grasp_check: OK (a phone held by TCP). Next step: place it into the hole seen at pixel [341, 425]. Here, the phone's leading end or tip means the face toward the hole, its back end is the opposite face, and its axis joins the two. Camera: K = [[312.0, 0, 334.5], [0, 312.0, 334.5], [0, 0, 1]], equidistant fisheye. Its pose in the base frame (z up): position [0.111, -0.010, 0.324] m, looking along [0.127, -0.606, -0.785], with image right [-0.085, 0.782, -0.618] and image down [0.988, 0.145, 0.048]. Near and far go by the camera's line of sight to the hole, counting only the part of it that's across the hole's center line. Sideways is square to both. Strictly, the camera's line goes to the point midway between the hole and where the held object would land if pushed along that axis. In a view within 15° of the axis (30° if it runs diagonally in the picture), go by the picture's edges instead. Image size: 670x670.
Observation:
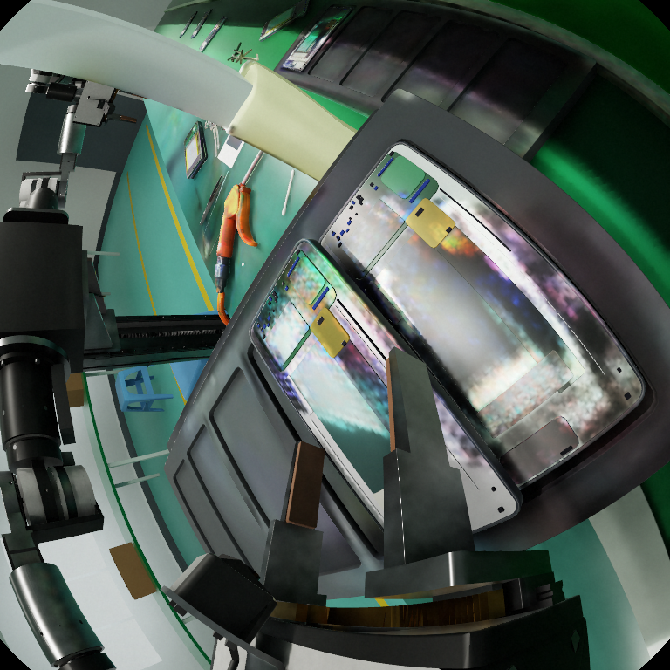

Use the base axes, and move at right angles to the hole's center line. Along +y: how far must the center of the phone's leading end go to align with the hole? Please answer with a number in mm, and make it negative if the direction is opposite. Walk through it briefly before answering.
Move toward the bottom of the picture ≈ 5.4 mm, along [0.81, 0.59, 0.00]
Move to the far side ≈ 28.2 mm, along [0.59, -0.81, 0.00]
y: 5.4 × 0.59 + 28.2 × -0.81 = -19.7 mm
So: -19.7
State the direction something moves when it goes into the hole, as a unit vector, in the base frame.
[0.00, 0.00, -1.00]
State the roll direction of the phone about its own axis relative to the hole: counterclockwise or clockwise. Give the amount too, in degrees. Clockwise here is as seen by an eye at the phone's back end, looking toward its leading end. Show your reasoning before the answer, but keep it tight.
Across its leading end, its midline runs from (279, 287) to (462, 531)
Matched to the hole, that would run from (279, 287) to (462, 531)
So it's rolled about 0°
So: 0°
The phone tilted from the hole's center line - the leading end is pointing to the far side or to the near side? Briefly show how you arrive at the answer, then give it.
If it were straight, the phone would be seen about 36° from end-on
It's seen about 40° from end-on
Its back end leans 40 - 36 = 4° to the far side, so its leading end points to the near side
So: Near side
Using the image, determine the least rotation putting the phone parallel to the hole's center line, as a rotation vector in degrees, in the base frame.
[-1, -6, 0]
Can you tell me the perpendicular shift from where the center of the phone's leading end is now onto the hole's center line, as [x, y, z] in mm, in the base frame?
[21.1, -19.5, 0.0]
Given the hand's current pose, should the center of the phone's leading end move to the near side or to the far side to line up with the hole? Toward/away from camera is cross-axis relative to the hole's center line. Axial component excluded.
Far side
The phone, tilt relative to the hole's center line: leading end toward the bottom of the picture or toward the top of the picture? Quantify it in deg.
Up, 4°
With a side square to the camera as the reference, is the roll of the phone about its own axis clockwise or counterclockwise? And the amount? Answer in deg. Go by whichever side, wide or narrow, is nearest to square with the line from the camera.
Counterclockwise, 10°
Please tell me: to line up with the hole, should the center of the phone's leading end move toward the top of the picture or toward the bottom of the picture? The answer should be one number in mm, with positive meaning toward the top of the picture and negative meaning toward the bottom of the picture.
-5.4
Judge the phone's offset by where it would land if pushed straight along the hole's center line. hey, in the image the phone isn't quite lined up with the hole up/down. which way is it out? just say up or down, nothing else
up
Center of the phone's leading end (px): (365, 404)
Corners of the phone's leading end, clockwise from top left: (312, 233), (529, 501), (408, 549), (254, 331)
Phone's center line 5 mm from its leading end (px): (359, 407)
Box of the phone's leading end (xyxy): [254, 233, 529, 549]
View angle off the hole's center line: 41°
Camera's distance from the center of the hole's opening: 18.2 cm
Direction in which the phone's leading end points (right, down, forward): [0.63, -0.14, 0.76]
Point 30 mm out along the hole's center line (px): (305, 441)
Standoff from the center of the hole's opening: 9.3 mm
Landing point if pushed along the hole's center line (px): (374, 400)
